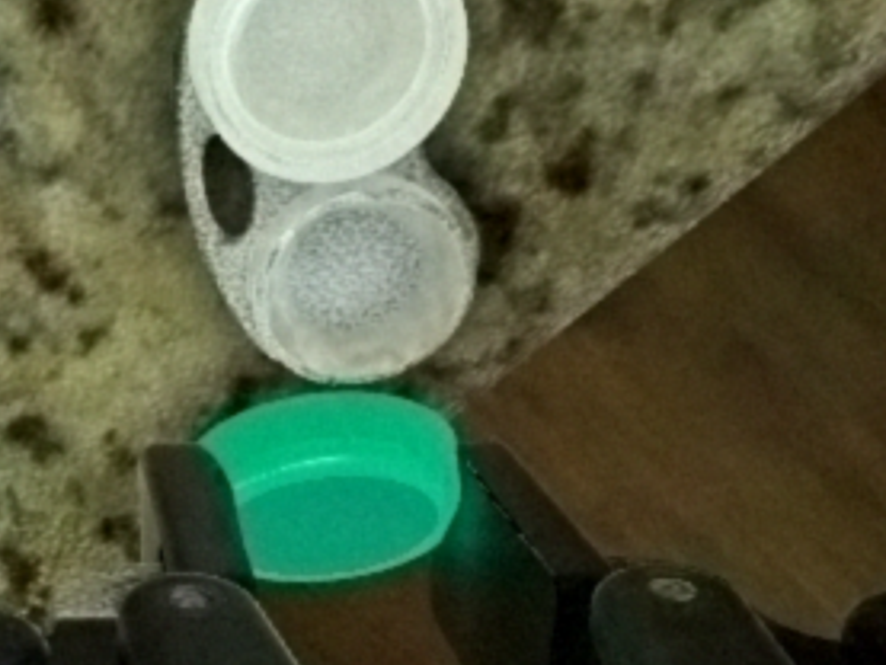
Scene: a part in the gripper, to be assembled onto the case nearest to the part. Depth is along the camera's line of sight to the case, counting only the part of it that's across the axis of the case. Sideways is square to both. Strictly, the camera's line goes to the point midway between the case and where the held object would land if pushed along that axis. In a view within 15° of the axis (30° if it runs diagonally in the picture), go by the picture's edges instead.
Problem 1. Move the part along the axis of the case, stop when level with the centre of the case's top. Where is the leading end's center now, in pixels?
[281, 355]
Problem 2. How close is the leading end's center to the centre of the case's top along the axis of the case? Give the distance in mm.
24 mm
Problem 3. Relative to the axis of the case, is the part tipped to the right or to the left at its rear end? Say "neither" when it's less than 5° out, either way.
left
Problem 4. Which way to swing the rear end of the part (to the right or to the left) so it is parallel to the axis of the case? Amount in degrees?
right, 11°
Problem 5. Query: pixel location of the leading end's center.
[317, 462]
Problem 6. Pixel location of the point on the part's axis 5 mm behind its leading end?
[323, 500]
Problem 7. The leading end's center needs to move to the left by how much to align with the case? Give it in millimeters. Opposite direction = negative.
-13
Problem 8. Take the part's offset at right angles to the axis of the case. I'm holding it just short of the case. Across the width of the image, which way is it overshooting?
To the left.
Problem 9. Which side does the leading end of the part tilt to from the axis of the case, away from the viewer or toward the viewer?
toward
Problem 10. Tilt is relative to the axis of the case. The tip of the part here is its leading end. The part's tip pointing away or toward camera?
toward
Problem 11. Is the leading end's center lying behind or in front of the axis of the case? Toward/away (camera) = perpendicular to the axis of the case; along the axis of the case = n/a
behind
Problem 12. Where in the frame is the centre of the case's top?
[364, 292]
